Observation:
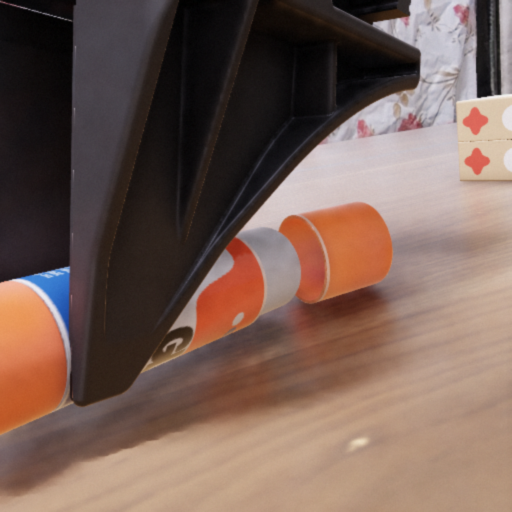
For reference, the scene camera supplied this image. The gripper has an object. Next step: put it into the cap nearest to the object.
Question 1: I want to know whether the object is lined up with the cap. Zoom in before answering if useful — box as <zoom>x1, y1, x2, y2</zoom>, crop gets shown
<zoom>80, 130, 360, 410</zoom>
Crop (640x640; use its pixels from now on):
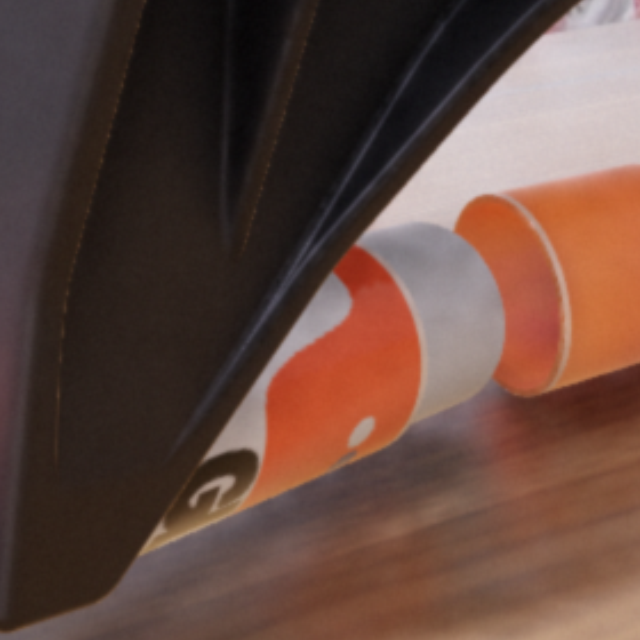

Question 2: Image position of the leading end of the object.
[426, 314]

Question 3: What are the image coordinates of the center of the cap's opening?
[503, 296]

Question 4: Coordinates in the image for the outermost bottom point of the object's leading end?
[452, 404]

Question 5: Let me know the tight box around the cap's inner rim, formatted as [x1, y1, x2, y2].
[453, 201, 558, 390]

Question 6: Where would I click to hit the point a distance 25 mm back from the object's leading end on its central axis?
[298, 357]

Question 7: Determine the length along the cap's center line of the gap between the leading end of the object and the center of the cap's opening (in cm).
1.17 cm

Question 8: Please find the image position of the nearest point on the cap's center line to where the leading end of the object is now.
[426, 316]

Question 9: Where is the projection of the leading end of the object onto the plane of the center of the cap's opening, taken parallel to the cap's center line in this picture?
[503, 294]

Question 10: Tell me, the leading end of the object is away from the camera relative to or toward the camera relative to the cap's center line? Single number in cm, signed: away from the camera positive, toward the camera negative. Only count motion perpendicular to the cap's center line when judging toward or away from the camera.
-0.01

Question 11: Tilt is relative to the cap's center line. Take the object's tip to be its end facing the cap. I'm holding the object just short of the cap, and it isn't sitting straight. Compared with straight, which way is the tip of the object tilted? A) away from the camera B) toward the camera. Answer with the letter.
A

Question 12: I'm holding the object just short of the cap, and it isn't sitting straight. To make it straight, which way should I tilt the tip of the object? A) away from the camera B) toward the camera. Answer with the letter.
B

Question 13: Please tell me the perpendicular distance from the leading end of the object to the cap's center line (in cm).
0.03 cm
